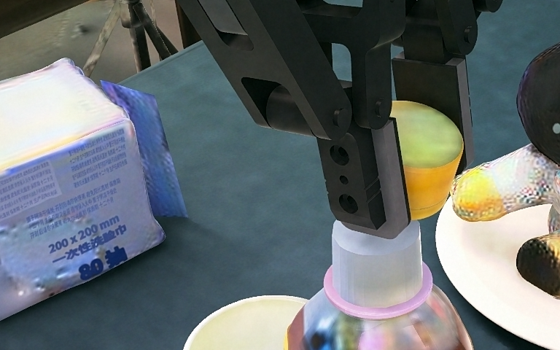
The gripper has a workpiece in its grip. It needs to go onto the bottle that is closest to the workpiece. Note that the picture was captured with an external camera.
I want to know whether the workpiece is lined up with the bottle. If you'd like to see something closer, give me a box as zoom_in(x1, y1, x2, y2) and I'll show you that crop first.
zoom_in(280, 40, 530, 290)
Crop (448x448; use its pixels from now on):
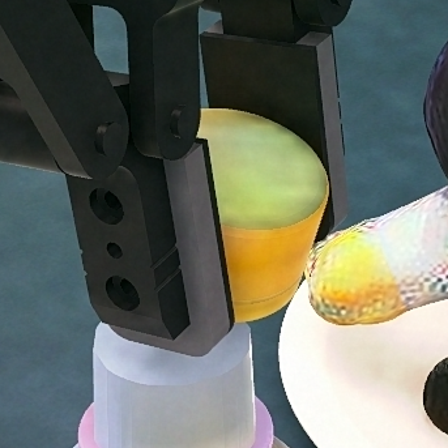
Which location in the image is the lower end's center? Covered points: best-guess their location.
(208,257)
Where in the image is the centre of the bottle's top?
(172,338)
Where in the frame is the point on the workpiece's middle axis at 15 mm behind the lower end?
(227,192)
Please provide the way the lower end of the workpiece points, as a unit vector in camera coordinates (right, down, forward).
[-0.14, 0.73, 0.67]
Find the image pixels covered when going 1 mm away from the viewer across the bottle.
3.4
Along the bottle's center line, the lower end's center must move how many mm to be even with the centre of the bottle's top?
8.9 mm
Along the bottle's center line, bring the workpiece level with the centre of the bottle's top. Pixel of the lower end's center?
(210,300)
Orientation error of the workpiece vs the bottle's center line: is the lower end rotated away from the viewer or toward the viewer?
away
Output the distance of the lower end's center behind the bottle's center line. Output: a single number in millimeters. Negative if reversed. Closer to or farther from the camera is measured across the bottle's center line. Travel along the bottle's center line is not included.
11.0
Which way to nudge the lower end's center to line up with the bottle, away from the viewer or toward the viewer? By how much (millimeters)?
11.0 mm toward
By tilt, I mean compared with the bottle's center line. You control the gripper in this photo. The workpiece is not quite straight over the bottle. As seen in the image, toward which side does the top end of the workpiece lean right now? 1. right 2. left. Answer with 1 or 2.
1
